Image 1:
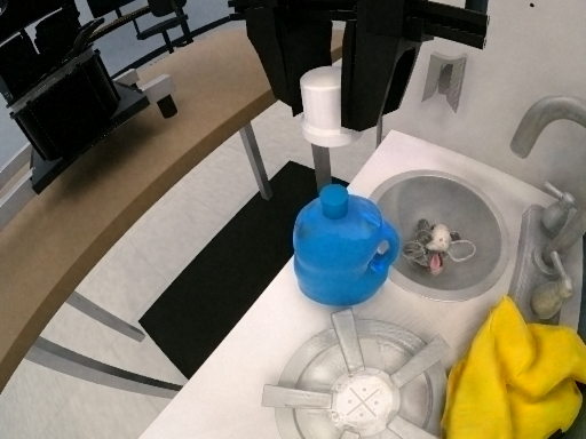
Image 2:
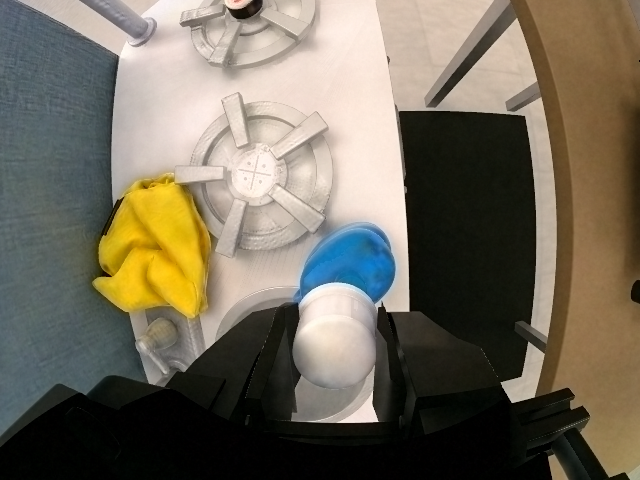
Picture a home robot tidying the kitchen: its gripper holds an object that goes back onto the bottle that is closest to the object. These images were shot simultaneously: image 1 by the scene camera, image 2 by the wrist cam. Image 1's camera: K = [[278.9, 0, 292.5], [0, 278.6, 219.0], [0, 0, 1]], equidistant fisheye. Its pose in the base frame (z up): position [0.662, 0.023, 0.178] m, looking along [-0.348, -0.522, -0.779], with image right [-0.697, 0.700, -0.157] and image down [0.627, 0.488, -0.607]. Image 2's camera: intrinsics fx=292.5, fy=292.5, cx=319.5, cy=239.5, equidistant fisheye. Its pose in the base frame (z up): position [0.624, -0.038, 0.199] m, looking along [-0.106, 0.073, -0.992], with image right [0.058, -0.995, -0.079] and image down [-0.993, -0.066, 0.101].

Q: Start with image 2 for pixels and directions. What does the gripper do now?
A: Swing the object's tail end 2° further from the camera, pivoting on its leading end. Shift the object 5 mm to the right and 3 mm further from the camera. Then slide it straight on.
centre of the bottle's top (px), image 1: (334, 193)
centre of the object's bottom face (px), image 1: (333, 128)
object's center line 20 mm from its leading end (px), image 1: (328, 84)
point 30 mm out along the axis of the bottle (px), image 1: (330, 149)
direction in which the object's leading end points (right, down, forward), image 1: [0.18, 0.58, 0.79]
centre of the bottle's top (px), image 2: (350, 291)
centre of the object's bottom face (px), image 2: (336, 322)
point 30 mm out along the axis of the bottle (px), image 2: (351, 314)
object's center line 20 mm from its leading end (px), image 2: (334, 349)
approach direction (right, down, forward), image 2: [0.08, -0.10, 0.99]
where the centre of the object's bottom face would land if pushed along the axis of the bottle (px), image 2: (339, 285)
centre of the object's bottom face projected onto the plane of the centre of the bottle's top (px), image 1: (338, 201)
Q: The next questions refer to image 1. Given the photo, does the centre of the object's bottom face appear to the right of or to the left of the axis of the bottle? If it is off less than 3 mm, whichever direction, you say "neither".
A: neither
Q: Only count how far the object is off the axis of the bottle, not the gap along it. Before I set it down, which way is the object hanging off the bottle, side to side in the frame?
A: Right
